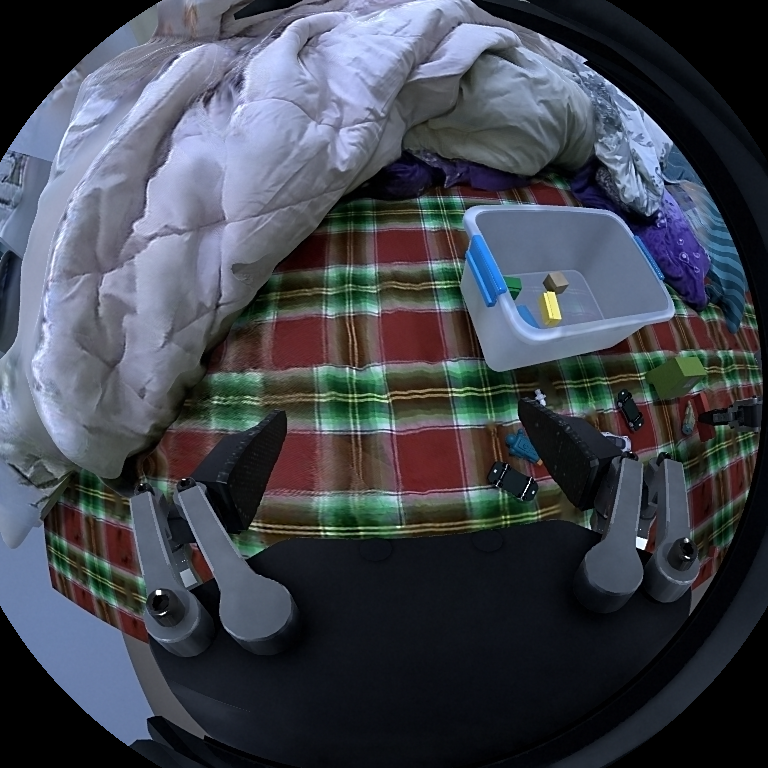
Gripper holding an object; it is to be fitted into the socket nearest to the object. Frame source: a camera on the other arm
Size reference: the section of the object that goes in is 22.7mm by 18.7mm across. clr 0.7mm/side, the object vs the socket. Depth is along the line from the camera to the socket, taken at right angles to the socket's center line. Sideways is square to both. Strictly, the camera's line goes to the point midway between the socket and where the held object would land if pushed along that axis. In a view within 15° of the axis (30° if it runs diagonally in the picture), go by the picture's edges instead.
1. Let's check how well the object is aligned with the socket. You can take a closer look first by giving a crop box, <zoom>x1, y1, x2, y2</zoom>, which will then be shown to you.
<zoom>640, 370, 750, 480</zoom>
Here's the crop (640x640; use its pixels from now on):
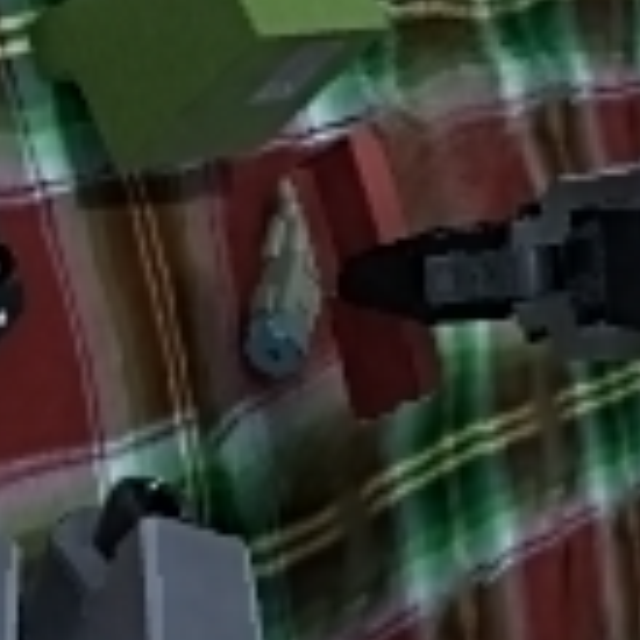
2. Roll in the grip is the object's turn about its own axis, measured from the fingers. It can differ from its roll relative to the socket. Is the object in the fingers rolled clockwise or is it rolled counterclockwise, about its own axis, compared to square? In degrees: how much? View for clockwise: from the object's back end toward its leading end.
Can't tell exactly from this view: somewhere between 27° clockwise and 6° counterclockwise. A closer look or another angle would help.
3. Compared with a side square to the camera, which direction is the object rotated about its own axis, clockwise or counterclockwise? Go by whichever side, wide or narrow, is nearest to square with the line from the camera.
Counterclockwise
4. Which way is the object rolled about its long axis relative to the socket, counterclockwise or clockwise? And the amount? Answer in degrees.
Unclear from this view: somewhere between 25° clockwise and 8° counterclockwise. A closer look or another angle would help.
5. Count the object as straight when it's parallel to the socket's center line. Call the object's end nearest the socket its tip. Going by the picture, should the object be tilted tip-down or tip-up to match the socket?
tip-down
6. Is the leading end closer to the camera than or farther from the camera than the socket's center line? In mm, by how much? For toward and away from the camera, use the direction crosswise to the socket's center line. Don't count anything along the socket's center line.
Hard to tell from this view: somewhere between 13.0 mm closer and 10.0 mm farther. A closer look or another angle would help.
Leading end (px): [333, 148]
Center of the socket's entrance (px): [297, 72]
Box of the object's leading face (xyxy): [288, 129, 372, 167]
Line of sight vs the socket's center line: 74°
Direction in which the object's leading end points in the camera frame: [-0.03, -0.91, 0.41]
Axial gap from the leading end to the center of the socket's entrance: 23.2 mm
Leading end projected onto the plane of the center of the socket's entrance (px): [296, 69]
